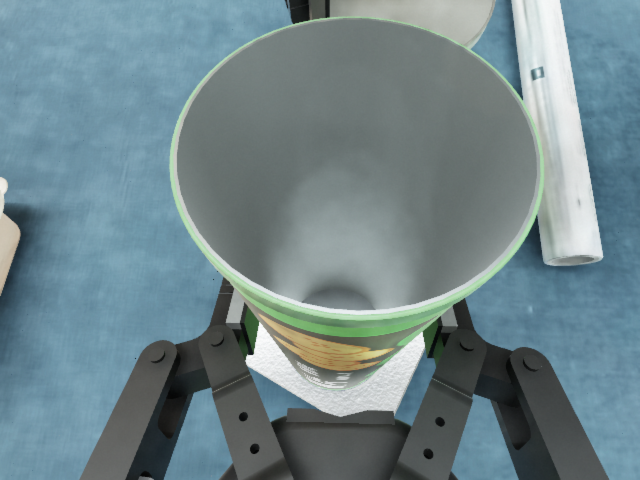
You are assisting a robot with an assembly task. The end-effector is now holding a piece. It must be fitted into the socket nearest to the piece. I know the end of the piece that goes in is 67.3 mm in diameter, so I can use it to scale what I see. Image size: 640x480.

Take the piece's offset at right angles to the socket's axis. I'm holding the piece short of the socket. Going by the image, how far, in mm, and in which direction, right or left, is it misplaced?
4 mm, left
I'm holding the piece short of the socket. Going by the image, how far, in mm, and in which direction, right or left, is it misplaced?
4 mm, left
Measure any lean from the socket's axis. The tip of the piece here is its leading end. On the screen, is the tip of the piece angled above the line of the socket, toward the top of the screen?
No
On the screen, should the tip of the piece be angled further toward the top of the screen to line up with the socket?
Yes
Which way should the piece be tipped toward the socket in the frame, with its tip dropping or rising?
rising
